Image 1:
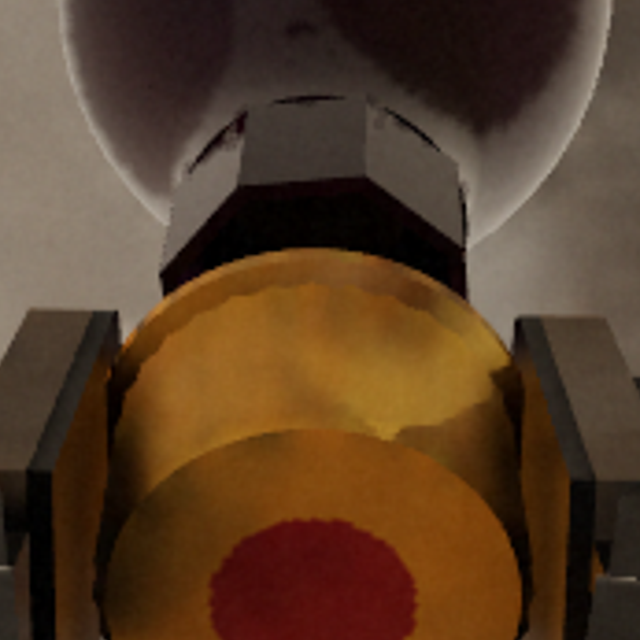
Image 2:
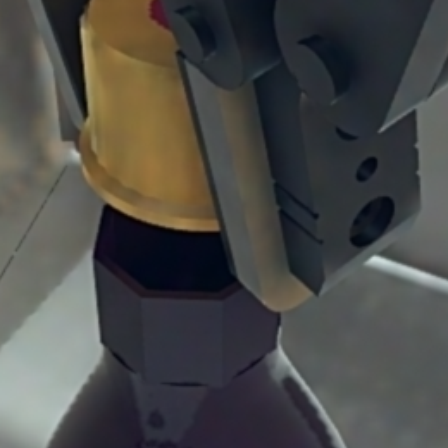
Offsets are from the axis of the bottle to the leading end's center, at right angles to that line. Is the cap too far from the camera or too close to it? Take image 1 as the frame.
Too far from the camera, by 3.7 mm.
